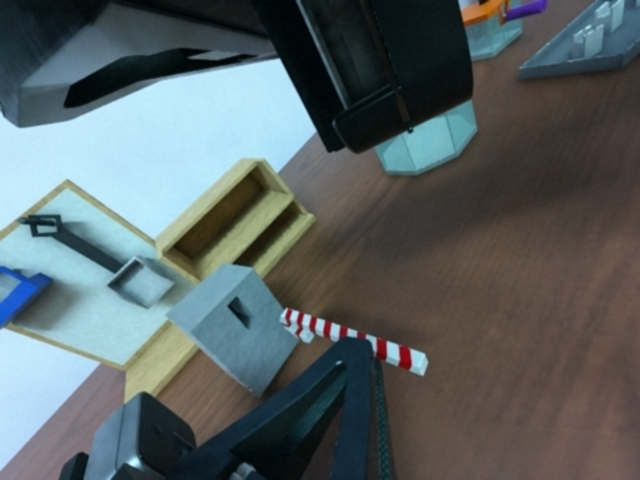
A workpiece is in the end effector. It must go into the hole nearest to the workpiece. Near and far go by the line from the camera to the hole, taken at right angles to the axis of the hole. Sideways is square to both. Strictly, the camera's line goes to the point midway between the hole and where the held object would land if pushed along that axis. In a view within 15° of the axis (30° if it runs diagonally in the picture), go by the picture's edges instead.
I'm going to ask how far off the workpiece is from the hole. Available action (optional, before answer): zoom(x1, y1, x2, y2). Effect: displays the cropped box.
zoom(150, 210, 390, 450)
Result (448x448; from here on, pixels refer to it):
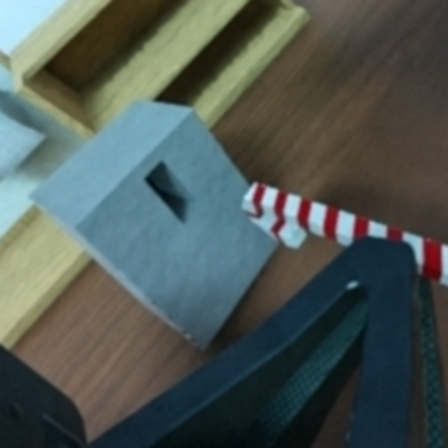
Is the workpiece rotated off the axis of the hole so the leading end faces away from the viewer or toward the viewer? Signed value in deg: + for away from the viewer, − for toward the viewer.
0.9
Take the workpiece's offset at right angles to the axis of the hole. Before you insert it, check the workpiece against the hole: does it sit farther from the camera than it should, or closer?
Farther
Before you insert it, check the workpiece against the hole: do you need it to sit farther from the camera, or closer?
Closer
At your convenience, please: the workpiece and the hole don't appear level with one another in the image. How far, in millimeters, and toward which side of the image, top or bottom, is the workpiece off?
Toward the top, 5.5 mm
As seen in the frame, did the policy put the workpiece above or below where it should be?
Above
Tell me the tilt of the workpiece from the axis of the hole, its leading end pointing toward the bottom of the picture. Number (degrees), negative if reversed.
-0.9
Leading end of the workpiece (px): (252, 206)
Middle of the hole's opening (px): (172, 192)
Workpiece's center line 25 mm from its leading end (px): (298, 224)
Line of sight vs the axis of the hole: 33.5°
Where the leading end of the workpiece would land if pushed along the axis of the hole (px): (201, 188)
